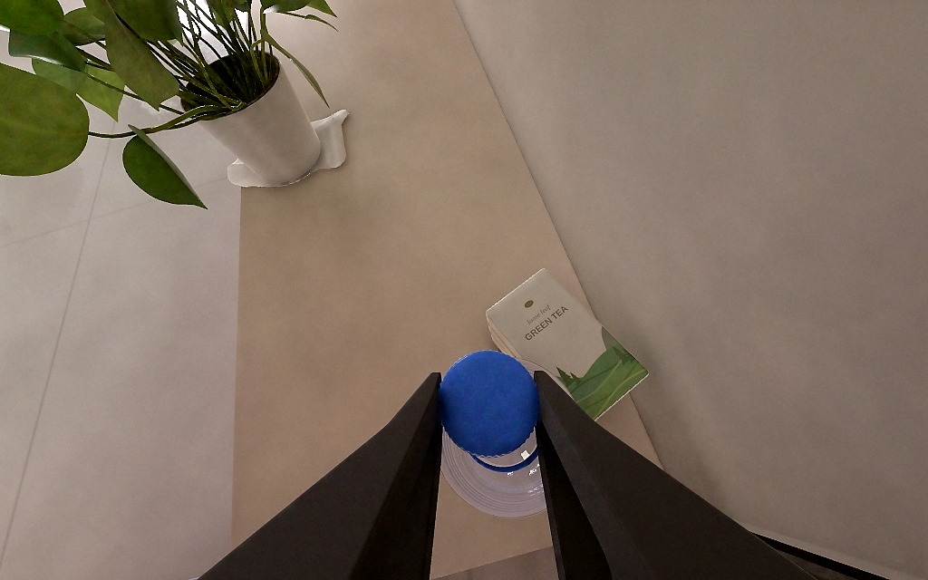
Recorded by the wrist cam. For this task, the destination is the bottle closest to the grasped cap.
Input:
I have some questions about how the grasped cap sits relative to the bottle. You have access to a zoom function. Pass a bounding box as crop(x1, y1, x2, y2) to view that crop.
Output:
crop(400, 290, 580, 470)
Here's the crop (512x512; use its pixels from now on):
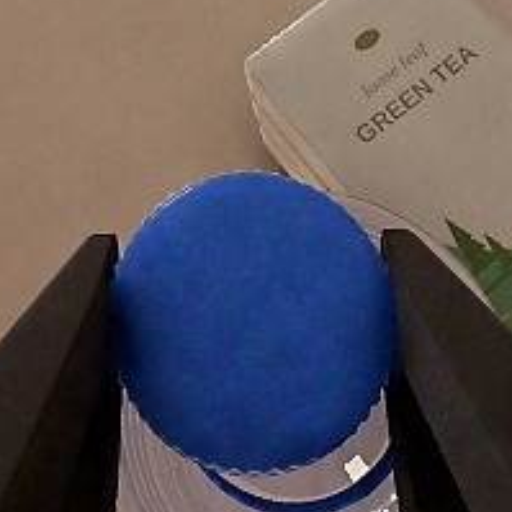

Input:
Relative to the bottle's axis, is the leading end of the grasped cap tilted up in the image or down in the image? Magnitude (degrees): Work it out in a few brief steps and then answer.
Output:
Leading end at [250, 326]
10 mm back along its center line: [251, 315]
If it were straight, that would be at [242, 314]
The difference has a component of 1.5 px down in the image
At about 10.43 px/mm, that's 1.5 / 10.43 = 0.1 mm
Its top leans asin(0.1 / 10) = 1° that way, so its leading end points up in the image
Answer: 1° up

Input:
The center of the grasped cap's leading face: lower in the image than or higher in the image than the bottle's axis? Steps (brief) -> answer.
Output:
Leading end at [250, 326], bottle at [287, 375]
Gap along the axis ≈ 7.0 mm
Pushed straight on, it lands at [255, 333]
Its miss has a component of 42.6 px up in the image
Scale that way ≈ 9.29 px/mm
Offset = 42.6 / 9.29 = 4.6 mm
Answer: higher

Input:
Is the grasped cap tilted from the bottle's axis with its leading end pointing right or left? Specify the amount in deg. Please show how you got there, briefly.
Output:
Leading end at [250, 326]
10 mm back along its center line: [251, 315]
If it were straight, that would be at [242, 314]
The difference has a component of 9.1 px right
At about 10.02 px/mm, that's 9.1 / 10.02 = 0.9 mm
Its top leans asin(0.9 / 10) = 5° that way, so its leading end points left
Answer: 5° left
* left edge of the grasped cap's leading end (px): [114, 327]
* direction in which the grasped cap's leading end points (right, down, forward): [0.05, 0.40, 0.92]
